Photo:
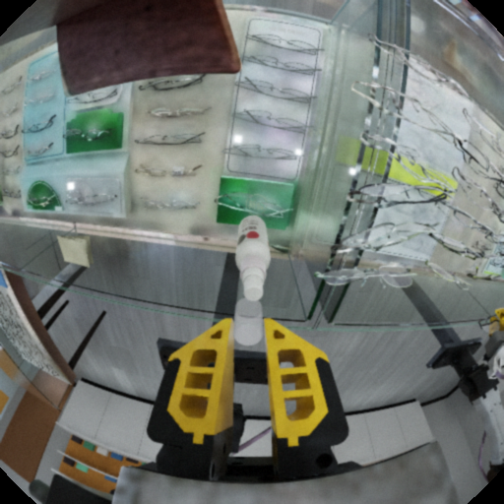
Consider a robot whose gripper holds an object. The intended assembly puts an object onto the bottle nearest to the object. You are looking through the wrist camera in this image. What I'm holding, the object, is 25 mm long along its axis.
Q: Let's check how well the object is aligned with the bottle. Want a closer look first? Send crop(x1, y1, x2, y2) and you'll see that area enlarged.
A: crop(210, 260, 310, 360)
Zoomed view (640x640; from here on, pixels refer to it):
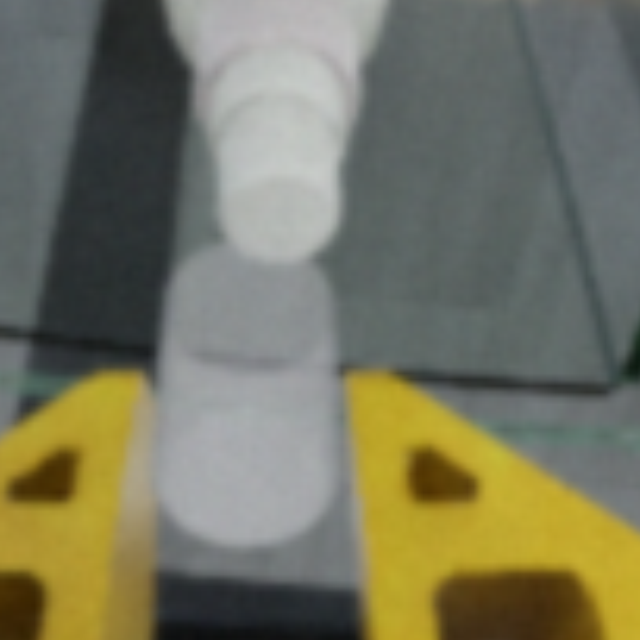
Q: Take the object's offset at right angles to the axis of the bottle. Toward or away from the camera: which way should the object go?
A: Toward the camera
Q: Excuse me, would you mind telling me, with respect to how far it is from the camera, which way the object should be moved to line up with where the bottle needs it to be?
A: Nearer the camera
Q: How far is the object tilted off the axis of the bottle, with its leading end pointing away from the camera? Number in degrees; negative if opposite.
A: 5.8
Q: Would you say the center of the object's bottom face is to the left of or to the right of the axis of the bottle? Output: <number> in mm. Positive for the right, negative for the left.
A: -3
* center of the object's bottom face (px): x=249, y=309
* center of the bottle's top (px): x=278, y=220
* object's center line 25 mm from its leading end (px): x=244, y=488
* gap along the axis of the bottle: 12 mm
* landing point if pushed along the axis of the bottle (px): x=251, y=231
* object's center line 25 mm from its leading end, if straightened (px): x=242, y=509
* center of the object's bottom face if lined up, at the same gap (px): x=277, y=298
